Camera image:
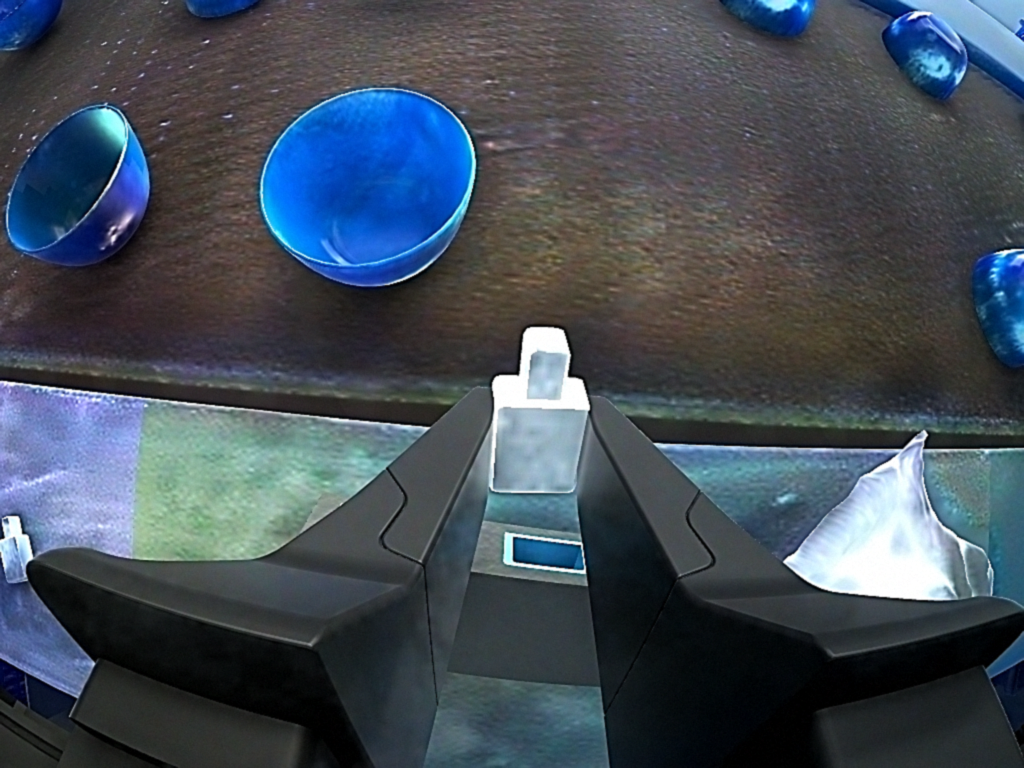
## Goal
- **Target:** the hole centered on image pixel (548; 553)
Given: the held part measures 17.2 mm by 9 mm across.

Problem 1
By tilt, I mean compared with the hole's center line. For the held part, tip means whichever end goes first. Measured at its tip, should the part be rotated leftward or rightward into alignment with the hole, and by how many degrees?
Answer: Leftward, 3°
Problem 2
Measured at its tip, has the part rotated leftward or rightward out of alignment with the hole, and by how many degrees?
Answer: Rightward, 3°
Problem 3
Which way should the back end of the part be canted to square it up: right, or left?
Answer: It should be canted right.
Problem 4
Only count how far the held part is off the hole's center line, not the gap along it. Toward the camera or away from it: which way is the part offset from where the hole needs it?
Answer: Toward
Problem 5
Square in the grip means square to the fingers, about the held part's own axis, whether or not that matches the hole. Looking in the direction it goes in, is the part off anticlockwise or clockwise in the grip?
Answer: anticlockwise
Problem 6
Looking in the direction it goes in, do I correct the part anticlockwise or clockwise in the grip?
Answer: clockwise
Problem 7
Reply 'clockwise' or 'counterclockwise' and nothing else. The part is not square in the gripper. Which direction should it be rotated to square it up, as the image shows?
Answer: clockwise
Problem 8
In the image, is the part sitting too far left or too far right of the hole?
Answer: Left
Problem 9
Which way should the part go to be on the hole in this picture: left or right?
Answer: right
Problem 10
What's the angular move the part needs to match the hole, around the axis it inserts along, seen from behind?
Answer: 5 degrees clockwise
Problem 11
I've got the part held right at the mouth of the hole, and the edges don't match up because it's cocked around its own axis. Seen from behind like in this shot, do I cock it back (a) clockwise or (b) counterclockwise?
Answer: a
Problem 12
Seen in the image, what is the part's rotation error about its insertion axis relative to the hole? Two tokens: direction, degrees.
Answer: anticlockwise 5
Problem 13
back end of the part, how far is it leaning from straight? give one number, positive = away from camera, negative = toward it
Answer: -11°
